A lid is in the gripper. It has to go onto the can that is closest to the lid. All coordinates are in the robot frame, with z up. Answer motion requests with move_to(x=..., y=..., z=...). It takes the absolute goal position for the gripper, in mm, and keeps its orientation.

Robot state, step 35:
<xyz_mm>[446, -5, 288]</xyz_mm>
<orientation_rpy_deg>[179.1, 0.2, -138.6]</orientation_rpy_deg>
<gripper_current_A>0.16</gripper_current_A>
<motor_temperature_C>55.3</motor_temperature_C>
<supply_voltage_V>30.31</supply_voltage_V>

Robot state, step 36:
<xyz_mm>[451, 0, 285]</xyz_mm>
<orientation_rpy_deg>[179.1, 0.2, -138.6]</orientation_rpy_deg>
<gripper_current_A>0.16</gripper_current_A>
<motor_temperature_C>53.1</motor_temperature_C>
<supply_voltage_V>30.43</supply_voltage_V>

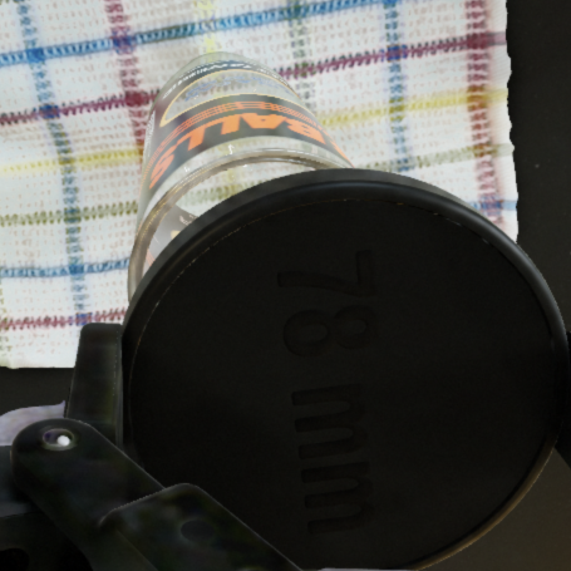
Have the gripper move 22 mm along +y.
move_to(x=451, y=22, z=285)

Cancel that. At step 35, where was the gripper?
[446, -5, 288]

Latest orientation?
[179.1, 0.2, -138.6]
